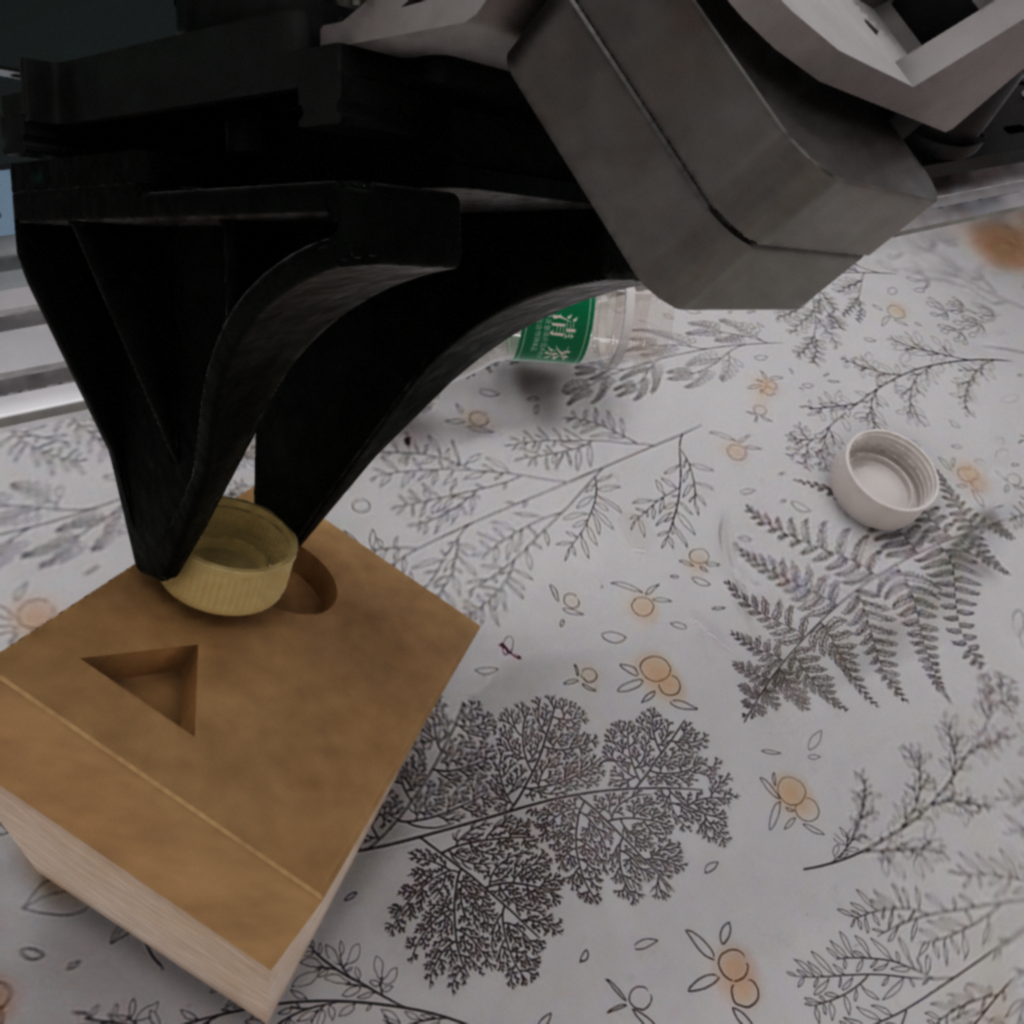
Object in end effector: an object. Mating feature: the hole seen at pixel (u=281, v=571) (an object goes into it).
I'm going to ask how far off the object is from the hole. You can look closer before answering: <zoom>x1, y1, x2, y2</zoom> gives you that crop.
<zoom>0, 340, 440, 780</zoom>
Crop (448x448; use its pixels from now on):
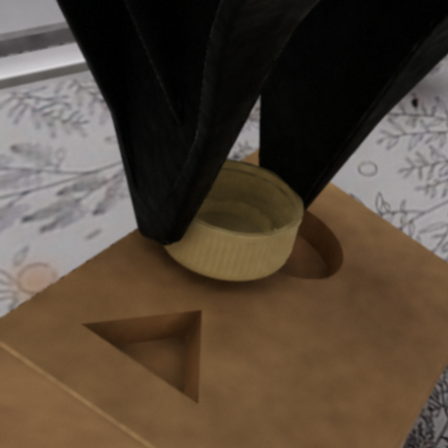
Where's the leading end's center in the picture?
(225, 243)
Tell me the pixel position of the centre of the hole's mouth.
(286, 235)
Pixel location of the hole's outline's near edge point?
(269, 267)
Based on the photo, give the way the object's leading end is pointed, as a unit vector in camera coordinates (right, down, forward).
[-0.34, 0.82, 0.46]
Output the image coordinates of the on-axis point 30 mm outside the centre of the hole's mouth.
(340, 145)
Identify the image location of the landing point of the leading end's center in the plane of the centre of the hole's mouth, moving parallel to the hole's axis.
(216, 258)
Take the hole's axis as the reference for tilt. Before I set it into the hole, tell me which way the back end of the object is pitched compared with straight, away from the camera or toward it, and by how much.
Toward the camera by 3.0°
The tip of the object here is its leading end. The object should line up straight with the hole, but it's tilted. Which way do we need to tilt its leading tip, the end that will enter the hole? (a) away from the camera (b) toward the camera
b
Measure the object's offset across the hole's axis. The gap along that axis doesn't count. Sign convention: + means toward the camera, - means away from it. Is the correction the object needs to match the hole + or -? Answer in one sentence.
The correction is -.
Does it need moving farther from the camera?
Yes.
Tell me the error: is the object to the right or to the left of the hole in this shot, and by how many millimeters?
To the left, 11.9 millimeters
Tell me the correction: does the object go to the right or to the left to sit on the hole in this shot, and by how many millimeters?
To the right, 11.9 millimeters
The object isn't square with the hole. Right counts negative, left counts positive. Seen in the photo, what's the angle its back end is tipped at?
11.6°
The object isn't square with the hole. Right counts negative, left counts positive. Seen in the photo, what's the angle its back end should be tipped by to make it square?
-11.6°
